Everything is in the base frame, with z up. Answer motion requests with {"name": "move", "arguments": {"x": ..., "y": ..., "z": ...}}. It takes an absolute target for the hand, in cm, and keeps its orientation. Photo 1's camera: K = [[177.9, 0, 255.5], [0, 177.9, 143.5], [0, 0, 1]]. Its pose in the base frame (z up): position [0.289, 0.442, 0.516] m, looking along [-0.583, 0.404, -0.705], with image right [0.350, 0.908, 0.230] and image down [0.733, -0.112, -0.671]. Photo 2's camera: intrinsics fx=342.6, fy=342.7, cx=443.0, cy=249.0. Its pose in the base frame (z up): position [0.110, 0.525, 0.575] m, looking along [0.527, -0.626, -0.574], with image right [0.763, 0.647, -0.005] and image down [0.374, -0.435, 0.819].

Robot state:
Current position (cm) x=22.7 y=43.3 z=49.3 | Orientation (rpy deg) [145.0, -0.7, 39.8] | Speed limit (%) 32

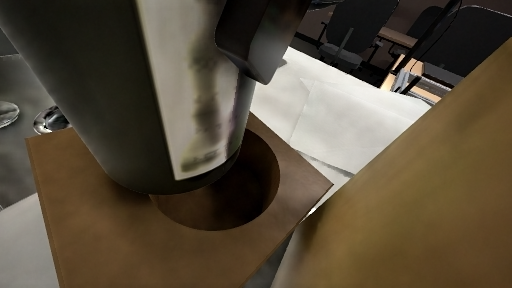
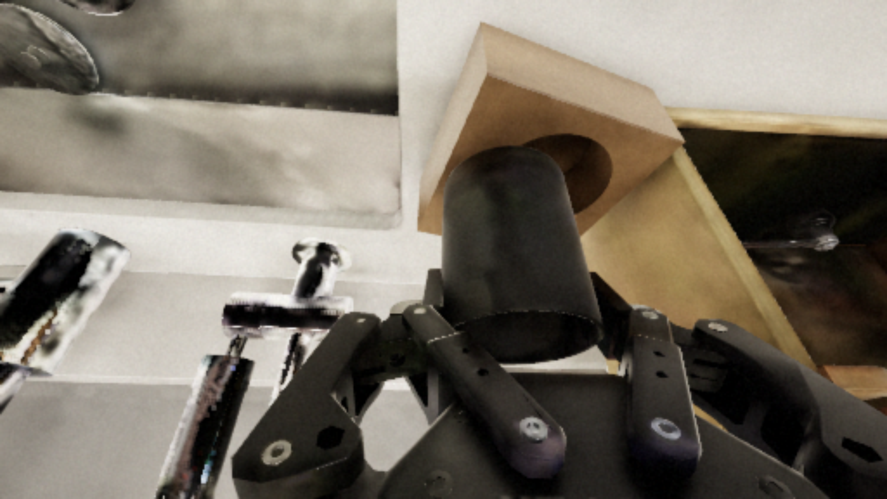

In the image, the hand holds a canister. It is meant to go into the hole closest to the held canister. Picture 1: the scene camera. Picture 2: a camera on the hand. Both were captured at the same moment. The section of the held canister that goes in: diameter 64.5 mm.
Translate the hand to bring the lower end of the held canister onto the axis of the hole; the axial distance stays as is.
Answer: {"name": "move", "arguments": {"x": 24.4, "y": 45.0, "z": 49.3}}
